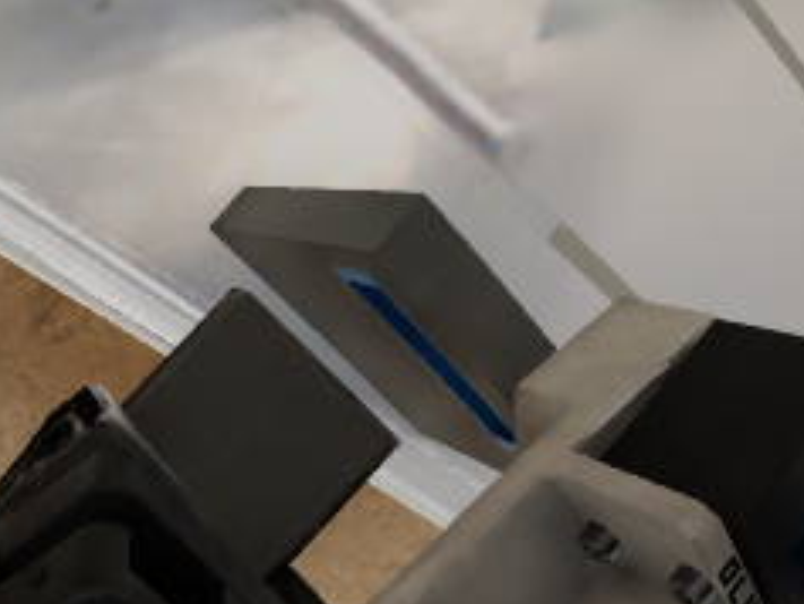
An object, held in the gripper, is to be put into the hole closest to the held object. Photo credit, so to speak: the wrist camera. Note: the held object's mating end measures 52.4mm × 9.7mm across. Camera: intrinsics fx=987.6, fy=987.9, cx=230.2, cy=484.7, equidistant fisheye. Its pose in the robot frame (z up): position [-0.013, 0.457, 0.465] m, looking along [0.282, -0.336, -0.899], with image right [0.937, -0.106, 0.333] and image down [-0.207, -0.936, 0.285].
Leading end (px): [321, 366]
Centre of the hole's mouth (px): [442, 368]
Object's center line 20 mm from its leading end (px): [262, 434]
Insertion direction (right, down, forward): [0.64, -0.77, -0.01]
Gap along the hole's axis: 18 mm
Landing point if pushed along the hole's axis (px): [371, 305]
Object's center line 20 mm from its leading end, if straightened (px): [263, 435]

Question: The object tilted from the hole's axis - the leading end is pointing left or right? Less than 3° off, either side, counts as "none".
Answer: none

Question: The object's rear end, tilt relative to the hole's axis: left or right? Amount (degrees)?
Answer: Left, 1°

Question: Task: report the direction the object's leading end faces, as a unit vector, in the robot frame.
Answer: [0.76, 0.65, 0.01]

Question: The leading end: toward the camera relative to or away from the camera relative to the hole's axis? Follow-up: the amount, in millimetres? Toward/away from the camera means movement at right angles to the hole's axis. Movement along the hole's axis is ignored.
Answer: Can't tell exactly from this view: somewhere between 14 mm toward and 1 mm away. A closer look or another angle would help.

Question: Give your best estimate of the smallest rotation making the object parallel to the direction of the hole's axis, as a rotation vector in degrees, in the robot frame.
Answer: [-1, 1, 1]

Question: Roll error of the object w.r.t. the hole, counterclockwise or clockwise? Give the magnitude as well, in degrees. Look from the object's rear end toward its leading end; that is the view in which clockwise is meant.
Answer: 0°

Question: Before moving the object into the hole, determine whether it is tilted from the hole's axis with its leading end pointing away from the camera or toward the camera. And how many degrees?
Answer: 0°
